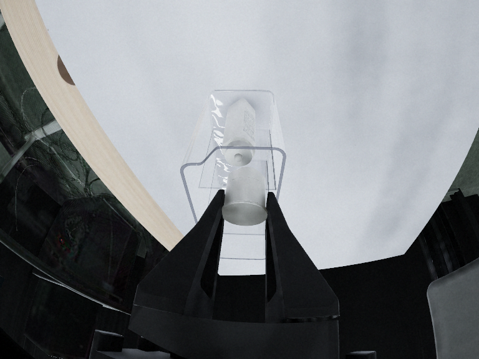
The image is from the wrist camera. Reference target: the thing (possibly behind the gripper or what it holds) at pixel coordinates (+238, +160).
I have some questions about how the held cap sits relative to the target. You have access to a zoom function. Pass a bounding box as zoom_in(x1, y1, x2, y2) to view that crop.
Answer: zoom_in(190, 140, 290, 240)
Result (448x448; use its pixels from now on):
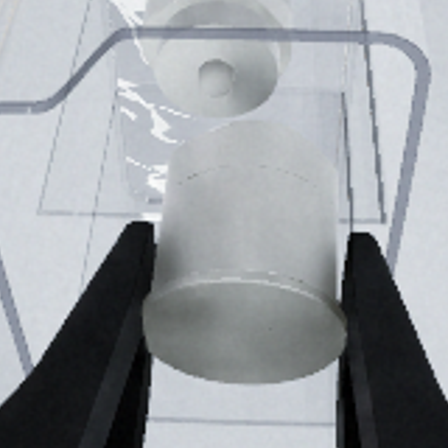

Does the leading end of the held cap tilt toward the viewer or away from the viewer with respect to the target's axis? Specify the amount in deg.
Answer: 4.4 degrees toward

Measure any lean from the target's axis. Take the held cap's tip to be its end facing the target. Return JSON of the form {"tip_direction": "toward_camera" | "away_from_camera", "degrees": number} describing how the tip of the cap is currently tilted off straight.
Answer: {"tip_direction": "toward_camera", "degrees": 4.4}

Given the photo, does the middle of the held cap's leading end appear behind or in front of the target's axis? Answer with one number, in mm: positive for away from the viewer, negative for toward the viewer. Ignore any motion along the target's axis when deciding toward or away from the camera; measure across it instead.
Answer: 2.2

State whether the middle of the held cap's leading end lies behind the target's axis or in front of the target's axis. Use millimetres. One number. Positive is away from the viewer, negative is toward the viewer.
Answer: 2.2

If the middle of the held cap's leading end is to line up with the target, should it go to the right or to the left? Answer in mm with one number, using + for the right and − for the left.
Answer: -6.2

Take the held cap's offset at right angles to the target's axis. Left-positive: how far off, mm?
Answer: -6.2 mm
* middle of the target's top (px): (214, 90)
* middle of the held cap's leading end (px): (252, 176)
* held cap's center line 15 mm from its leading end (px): (246, 264)
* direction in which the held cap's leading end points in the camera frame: [0.07, -0.78, 0.63]
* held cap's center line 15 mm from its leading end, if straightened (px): (248, 259)
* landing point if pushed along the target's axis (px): (254, 102)
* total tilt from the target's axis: 4.5 degrees
